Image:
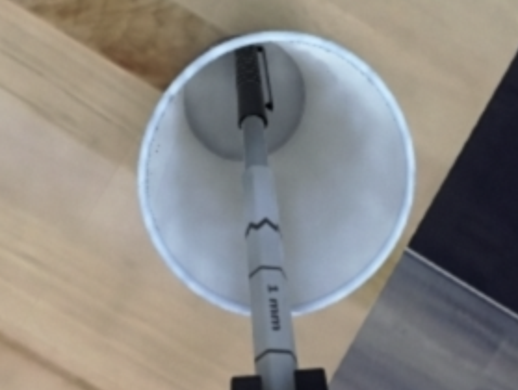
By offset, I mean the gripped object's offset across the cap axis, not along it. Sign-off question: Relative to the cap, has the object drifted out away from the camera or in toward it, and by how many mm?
In toward the camera, 2.9 mm
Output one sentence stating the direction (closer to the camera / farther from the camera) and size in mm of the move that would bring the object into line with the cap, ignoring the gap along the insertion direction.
Move it 2.9 mm farther from the camera.
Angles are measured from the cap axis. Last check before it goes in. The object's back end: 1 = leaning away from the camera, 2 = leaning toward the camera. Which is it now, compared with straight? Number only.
2
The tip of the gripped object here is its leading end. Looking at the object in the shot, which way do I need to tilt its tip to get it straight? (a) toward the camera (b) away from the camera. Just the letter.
a
